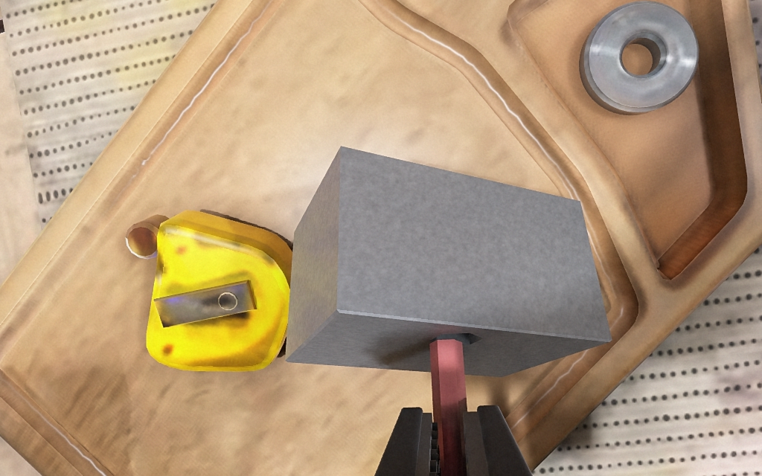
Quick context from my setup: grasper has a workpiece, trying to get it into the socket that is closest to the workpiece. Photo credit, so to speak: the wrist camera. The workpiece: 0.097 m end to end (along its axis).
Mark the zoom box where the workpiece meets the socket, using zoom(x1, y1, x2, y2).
zoom(330, 266, 540, 476)
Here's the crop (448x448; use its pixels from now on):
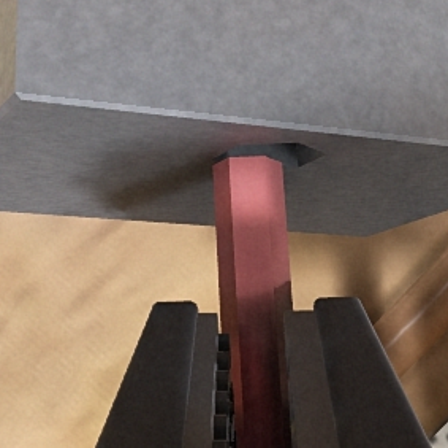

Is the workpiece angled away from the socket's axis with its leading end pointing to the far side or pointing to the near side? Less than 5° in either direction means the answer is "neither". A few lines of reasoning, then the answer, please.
If it were straight, the workpiece would be seen about 76° from end-on
It's seen about 77° from end-on
Its rear end leans 77 - 76 = 1° to the far side, so its leading end points to the near side
=> neither

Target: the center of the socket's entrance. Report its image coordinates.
[269, 156]

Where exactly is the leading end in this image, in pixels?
[247, 164]

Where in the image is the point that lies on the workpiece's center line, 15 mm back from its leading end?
[256, 307]

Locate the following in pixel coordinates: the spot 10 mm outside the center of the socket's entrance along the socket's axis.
[277, 248]

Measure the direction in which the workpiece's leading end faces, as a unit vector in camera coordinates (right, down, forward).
[-0.01, -0.90, 0.43]

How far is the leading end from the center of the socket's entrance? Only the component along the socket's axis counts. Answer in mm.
1.3 mm

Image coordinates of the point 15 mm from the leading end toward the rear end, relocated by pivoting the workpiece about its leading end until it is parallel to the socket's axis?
[257, 306]

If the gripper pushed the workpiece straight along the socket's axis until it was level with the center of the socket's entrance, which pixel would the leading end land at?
[246, 152]
